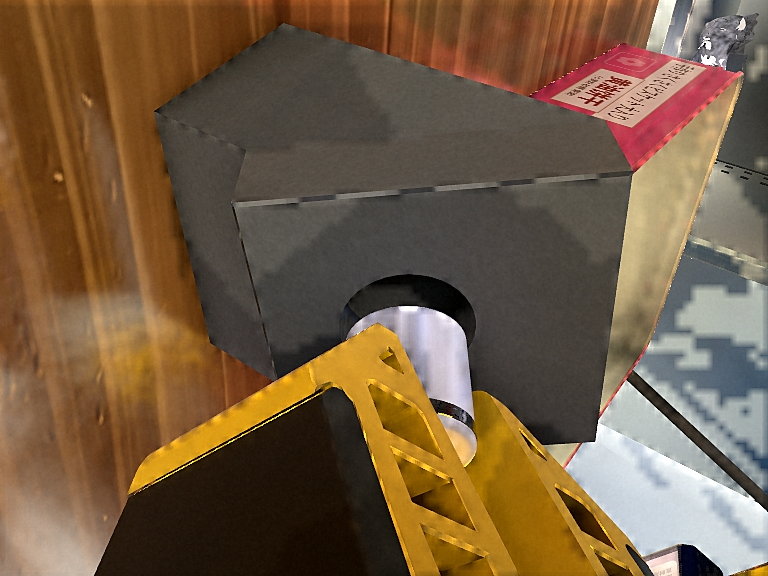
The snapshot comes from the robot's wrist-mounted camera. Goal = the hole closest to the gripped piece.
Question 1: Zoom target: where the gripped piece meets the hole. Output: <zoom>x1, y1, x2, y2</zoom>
<zoom>270, 200, 550, 480</zoom>
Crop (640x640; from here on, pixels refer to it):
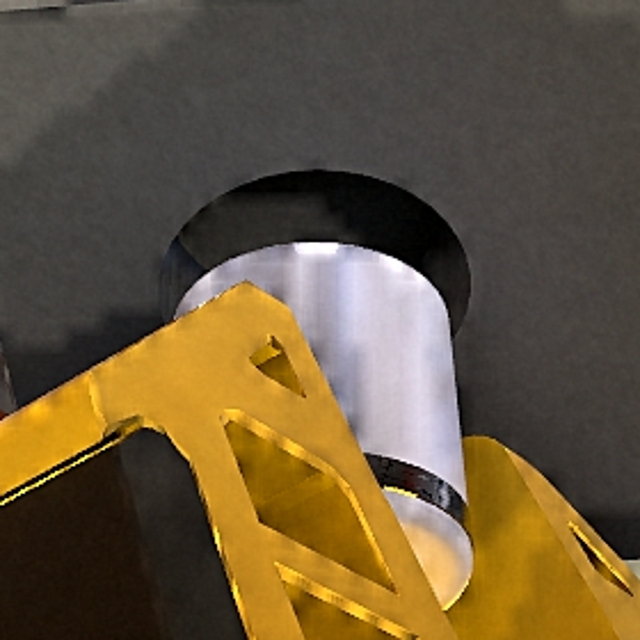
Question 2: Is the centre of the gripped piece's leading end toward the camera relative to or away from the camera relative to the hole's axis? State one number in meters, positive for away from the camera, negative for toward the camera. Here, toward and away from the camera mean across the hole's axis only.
-0.0017
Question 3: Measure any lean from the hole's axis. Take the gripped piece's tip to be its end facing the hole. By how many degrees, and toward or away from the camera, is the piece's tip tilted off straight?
11.4 degrees, toward the camera.
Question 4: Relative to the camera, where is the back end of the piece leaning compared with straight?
Away from the camera
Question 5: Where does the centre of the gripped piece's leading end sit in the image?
(310, 323)
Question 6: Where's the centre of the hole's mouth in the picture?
(314, 294)
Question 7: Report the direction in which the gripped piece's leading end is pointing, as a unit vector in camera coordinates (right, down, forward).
[-0.01, -0.76, 0.65]
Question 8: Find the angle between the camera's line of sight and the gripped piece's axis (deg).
54.1 deg
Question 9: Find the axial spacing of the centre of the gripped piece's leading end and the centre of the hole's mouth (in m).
0.0054 m
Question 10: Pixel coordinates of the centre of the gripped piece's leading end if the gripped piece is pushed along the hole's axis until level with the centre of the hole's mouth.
(308, 278)
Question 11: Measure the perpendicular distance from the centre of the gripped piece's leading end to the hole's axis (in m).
0.0018 m
